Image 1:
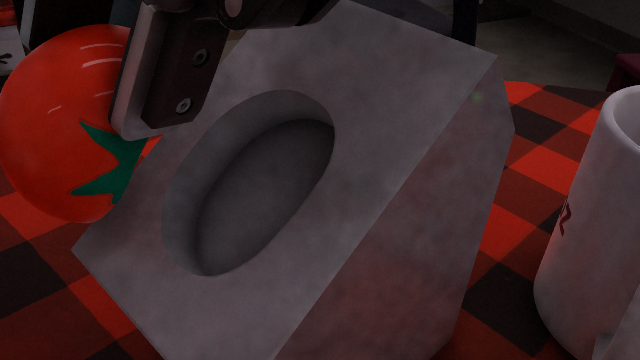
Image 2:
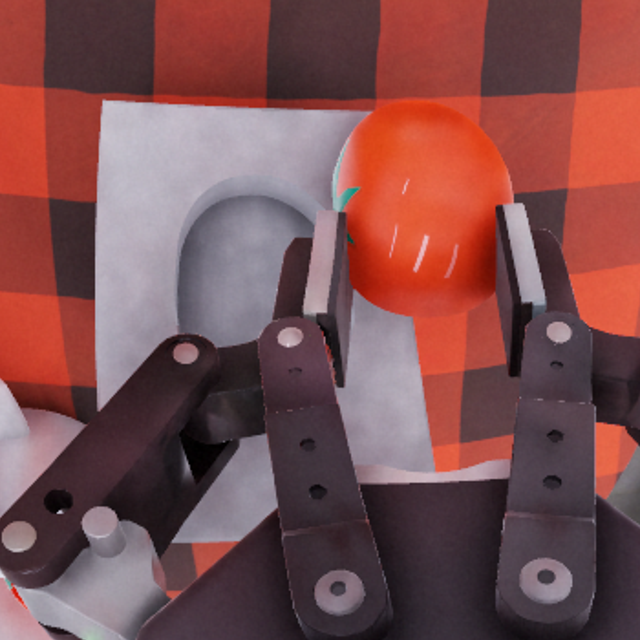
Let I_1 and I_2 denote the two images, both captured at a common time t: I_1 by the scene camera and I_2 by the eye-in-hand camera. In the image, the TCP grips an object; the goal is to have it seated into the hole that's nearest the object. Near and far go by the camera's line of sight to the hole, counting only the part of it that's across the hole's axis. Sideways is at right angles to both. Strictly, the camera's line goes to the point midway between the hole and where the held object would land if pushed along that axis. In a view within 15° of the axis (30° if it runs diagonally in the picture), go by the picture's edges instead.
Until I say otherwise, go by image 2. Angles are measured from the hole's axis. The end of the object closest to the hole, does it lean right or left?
It leans right.
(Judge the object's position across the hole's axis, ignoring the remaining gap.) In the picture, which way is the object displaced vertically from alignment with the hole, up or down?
Up
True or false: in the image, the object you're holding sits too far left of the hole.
False
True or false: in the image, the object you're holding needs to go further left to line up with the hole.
True
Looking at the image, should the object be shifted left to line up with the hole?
Yes
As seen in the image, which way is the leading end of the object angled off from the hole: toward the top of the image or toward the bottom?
bottom
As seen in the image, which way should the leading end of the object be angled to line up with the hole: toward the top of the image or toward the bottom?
top
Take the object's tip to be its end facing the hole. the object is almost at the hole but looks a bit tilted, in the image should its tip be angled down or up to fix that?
its tip should be angled up.
